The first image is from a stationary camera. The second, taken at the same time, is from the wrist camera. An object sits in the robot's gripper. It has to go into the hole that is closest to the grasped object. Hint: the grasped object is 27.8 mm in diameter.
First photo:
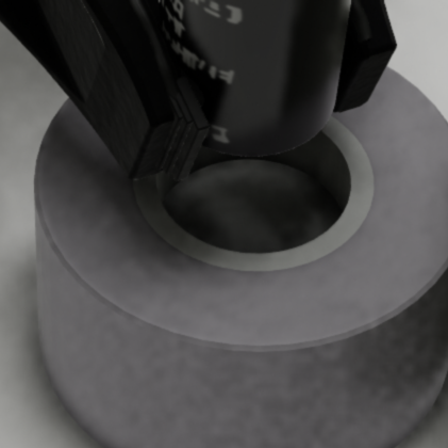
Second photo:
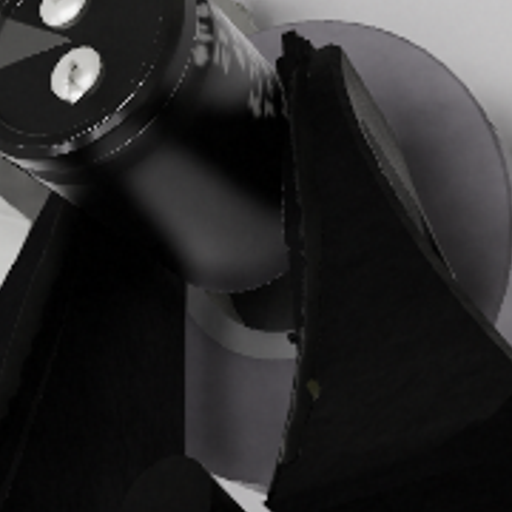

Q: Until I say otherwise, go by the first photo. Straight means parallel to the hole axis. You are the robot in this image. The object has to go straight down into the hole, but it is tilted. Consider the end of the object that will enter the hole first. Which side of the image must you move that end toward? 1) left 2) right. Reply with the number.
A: 2

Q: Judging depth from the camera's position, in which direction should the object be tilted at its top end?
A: Away from the camera's position

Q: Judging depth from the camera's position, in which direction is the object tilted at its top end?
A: Toward the camera's position

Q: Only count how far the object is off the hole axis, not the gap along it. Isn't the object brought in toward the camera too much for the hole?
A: No

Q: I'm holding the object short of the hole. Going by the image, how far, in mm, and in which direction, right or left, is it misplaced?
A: 2.1 mm, left

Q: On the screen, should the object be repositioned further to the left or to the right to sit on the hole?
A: It should be repositioned further to the right.
